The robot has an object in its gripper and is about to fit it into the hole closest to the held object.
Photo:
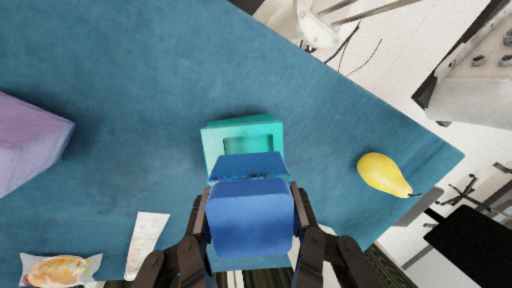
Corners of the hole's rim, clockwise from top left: (222, 137), (272, 133), (275, 179), (228, 184)
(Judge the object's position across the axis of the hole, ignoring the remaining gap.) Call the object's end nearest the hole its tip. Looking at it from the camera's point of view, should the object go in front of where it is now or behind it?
front
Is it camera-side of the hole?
No.
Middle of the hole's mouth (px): (250, 159)
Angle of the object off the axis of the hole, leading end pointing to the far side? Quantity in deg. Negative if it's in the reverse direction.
-8.4
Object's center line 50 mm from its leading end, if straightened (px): (252, 209)
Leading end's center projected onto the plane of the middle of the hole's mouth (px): (250, 166)
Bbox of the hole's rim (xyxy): [222, 133, 275, 184]
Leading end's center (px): (251, 179)
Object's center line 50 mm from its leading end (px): (251, 217)
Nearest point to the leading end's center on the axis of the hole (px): (250, 171)
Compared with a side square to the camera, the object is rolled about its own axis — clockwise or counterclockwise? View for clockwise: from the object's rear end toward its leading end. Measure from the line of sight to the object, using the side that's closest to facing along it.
Counterclockwise
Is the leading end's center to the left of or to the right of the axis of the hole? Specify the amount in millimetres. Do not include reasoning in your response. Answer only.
Right, 0.7 mm
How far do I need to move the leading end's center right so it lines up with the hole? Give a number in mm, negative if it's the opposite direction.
-0.7
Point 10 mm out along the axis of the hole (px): (250, 162)
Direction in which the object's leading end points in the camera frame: [-0.04, -0.37, 0.93]
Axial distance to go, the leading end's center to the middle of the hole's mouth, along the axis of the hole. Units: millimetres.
Hard to tell at this size: about 24 to 45 mm. A closer look would settle it.
